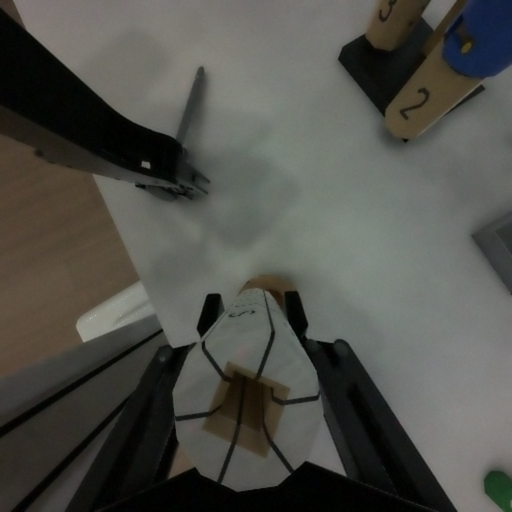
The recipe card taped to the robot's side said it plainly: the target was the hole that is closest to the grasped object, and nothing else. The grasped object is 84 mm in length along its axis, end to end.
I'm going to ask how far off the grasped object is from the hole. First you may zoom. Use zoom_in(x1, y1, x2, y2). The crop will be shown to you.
zoom_in(160, 280, 360, 480)
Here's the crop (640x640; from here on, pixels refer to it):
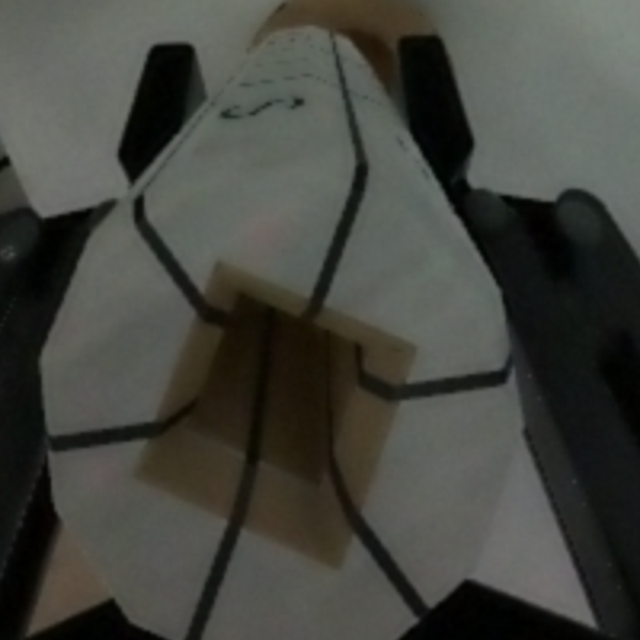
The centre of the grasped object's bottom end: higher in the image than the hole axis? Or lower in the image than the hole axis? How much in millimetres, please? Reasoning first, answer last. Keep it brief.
Leading end at (305, 91), hole at (348, 96)
Gap along the axis ≈ 14.5 mm
Pushed straight in, it lands at (305, 78)
Its miss has a component of 18.2 px up in the image
Scale that way ≈ 4.09 px/mm
Offset = 18.2 / 4.09 = 4.4 mm
Answer: higher, 4.4 mm
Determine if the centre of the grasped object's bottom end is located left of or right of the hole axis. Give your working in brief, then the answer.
Leading end at (305, 91), hole at (348, 96)
Gap along the axis ≈ 14.5 mm
Pushed straight in, it lands at (305, 78)
Its miss has a component of 42.4 px left
Scale that way ≈ 3.98 px/mm
Offset = 42.4 / 3.98 = 10.7 mm
Answer: left
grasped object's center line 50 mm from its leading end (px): (297, 182)
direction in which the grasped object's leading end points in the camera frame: [0.02, 0.09, 1.00]
